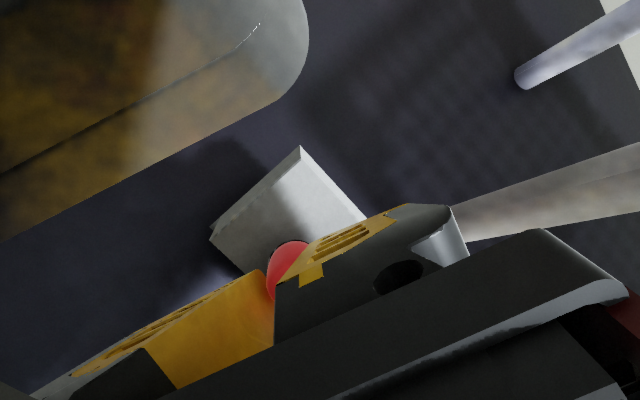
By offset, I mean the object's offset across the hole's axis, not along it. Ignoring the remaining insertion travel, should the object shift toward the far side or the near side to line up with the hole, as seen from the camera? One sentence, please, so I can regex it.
It should shift toward the far side.
